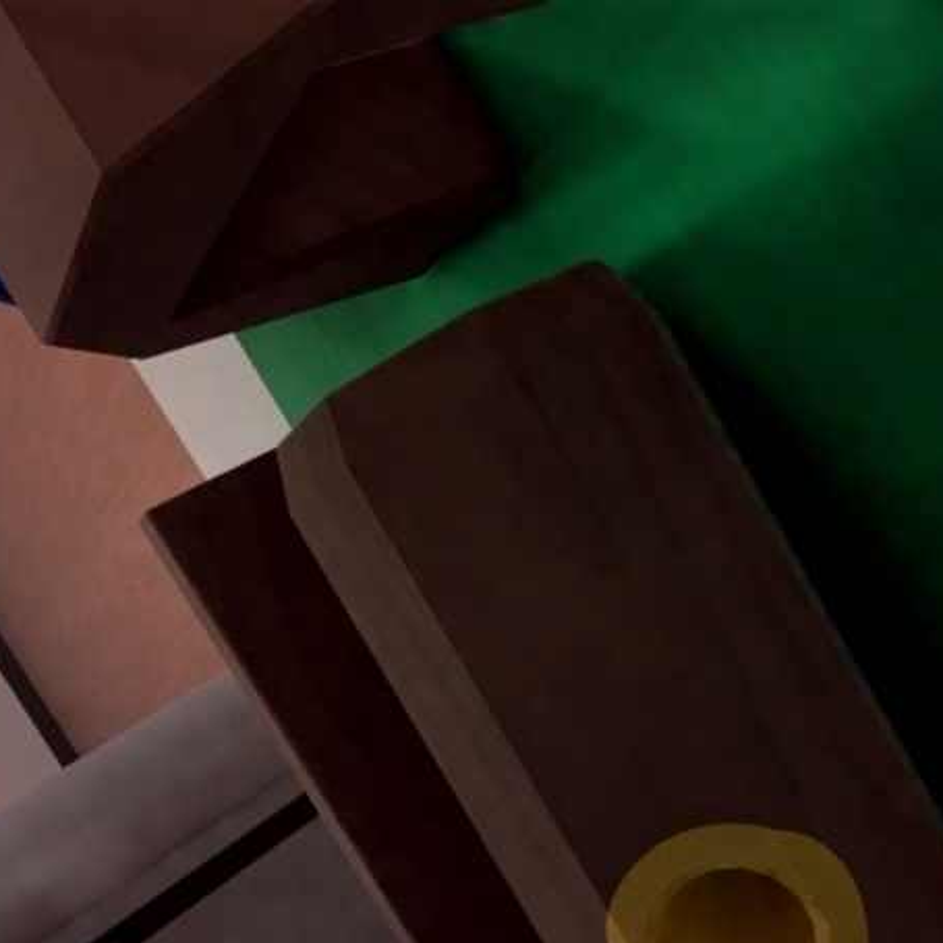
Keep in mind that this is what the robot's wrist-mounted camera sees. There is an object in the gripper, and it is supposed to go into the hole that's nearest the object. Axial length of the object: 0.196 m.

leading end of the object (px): (449, 351)
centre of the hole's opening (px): (443, 137)
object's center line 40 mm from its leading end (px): (769, 906)
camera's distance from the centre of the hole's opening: 6.5 cm
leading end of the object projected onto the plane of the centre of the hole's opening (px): (374, 223)
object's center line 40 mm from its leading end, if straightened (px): (774, 898)

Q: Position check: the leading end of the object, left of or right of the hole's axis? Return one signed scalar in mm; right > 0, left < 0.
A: -5.8

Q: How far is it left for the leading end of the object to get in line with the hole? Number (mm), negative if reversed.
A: -5.8

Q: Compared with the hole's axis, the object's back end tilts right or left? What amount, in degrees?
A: left, 0.7 degrees

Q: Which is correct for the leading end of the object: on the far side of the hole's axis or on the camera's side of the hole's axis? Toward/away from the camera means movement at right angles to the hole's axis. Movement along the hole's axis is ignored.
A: far side

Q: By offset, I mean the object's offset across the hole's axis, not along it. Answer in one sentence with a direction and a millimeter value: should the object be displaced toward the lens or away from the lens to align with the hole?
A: It should be displaced 8.8 mm toward the lens.

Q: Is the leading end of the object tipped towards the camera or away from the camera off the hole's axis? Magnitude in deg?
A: away, 0.8 degrees

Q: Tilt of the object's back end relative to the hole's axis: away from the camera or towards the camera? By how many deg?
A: towards, 0.8 degrees
